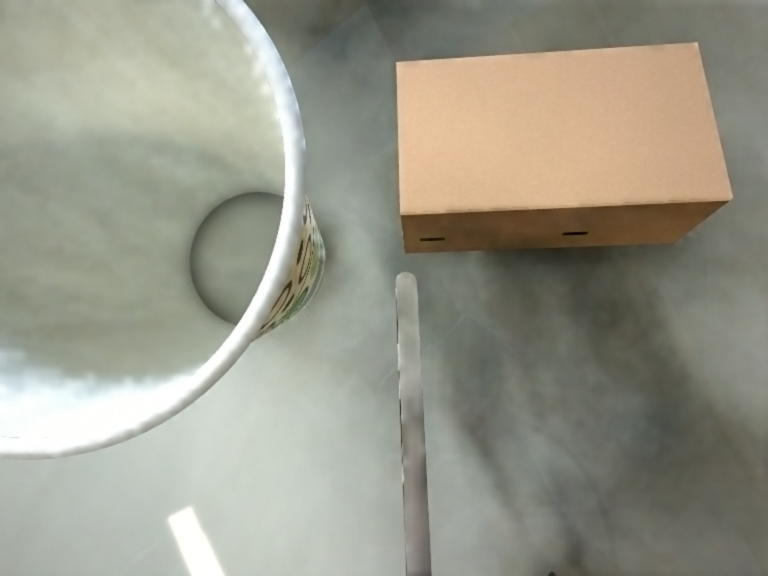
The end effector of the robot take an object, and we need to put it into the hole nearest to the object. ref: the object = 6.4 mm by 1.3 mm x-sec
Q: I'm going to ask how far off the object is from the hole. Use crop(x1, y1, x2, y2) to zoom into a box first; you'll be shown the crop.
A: crop(320, 200, 480, 360)
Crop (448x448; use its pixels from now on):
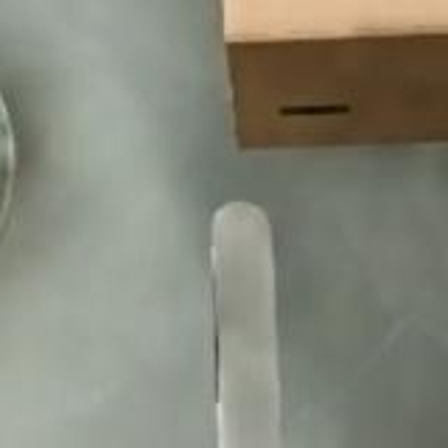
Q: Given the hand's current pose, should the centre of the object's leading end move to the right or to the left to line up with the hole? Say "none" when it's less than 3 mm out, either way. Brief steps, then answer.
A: Leading end at [240, 202], hole at [314, 110]
Gap along the axis ≈ 9.9 mm
Pushed straight in, it lands at [237, 114]
Its miss has a component of 77.0 px to the left
Scale that way ≈ 9.42 px/mm
Offset = 77.0 / 9.42 = 8.2 mm
So: right
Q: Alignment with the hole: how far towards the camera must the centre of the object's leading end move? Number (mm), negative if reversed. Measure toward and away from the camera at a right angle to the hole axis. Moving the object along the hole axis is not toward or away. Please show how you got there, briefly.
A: Leading end at [240, 202], hole at [314, 110]
Gap along the axis ≈ 9.9 mm
Pushed straight in, it lands at [237, 114]
Its miss has a component of 0.4 px further from the camera
Scale that way ≈ 3.48 px/mm
Offset = 0.4 / 3.48 = 0.1 mm
So: 0.1
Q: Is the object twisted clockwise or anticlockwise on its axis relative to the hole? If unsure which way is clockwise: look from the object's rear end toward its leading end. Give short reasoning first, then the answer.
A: Across its leading end, its midline runs from [214, 201] to [265, 203]
Matched to the hole, that would run from [214, 204] to [266, 201]
So it's rolled about 17° clockwise
So: clockwise
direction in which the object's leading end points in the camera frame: [-0.03, -0.96, 0.29]
